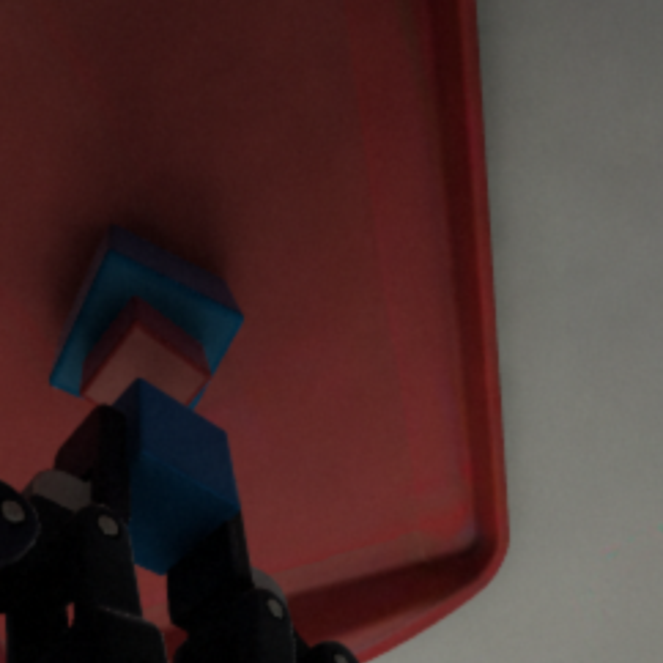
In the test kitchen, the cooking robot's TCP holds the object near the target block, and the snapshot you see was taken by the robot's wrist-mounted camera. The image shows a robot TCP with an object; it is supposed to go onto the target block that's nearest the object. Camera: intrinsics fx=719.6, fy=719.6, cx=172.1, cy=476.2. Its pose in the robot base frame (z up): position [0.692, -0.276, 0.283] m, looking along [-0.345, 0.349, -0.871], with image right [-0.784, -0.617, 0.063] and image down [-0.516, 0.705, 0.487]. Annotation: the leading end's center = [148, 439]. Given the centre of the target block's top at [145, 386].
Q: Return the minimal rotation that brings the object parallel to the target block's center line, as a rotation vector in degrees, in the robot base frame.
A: [10, 8, 0]
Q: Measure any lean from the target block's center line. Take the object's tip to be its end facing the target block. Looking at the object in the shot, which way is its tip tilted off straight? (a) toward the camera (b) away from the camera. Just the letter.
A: a
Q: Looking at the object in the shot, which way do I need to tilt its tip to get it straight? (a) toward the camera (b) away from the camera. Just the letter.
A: b
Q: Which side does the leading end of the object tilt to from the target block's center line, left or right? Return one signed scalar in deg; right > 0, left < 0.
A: +1.0
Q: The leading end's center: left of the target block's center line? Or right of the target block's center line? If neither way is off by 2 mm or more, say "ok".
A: ok
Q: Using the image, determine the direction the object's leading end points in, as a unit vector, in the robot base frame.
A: [0.13, -0.18, -0.97]
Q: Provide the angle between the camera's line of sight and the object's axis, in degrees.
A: 39.1
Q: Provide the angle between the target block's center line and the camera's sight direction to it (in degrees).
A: 22.0
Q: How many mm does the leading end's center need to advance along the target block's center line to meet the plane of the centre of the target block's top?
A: 35.1 mm
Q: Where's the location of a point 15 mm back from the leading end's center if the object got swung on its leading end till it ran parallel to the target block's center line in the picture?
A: [150, 467]
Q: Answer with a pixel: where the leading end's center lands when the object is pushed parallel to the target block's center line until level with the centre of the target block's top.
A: [144, 387]
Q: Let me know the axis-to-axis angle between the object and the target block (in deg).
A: 12.9
